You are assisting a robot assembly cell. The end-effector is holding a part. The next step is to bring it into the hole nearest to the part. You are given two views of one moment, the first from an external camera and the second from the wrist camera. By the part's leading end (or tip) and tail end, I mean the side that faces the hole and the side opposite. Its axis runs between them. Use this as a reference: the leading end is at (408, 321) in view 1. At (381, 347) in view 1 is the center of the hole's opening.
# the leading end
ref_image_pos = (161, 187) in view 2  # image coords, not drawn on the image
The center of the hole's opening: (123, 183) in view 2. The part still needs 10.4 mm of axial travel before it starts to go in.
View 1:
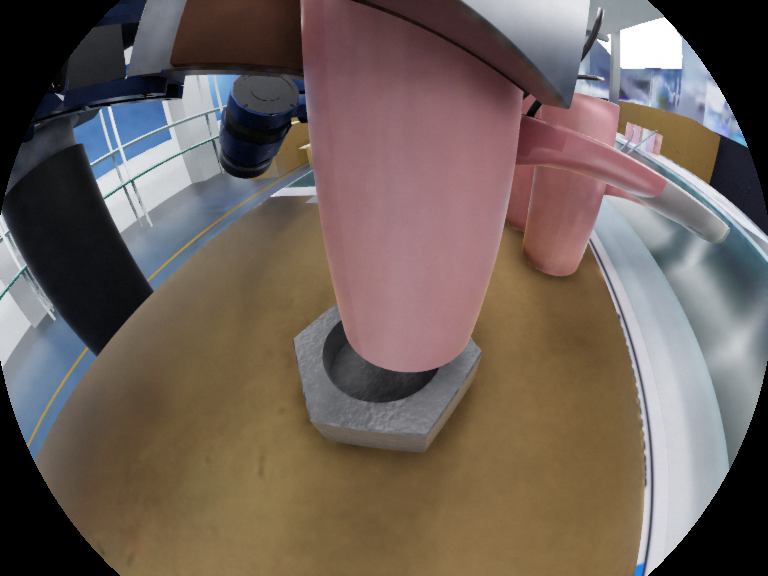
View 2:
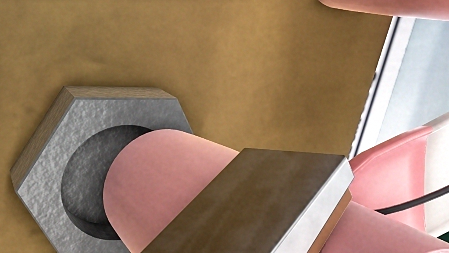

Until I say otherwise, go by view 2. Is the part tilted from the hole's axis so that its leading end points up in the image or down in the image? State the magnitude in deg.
3° down
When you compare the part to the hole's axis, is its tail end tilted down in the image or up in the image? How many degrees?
3° up
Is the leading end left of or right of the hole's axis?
right
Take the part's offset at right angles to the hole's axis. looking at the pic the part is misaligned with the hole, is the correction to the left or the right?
to the left
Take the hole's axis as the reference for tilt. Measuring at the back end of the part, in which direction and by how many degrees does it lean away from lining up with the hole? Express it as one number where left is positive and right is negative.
-4°
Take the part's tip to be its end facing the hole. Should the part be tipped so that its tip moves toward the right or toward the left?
Its tip should move toward the right.
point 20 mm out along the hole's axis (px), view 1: (374, 300)
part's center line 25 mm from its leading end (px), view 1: (411, 242)
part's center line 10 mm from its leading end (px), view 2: (175, 197)
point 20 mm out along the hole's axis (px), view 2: (144, 209)
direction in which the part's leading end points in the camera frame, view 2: [-0.51, -0.19, 0.84]
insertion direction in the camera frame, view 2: [-0.45, -0.25, 0.86]
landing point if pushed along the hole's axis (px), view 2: (149, 175)
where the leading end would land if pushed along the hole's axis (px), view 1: (408, 343)
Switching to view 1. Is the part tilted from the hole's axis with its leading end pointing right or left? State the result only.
left
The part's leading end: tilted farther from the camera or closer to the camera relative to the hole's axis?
closer
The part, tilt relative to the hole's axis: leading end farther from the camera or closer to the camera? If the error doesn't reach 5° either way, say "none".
none
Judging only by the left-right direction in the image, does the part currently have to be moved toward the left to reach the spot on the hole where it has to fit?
Yes
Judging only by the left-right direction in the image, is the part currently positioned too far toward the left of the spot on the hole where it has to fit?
No
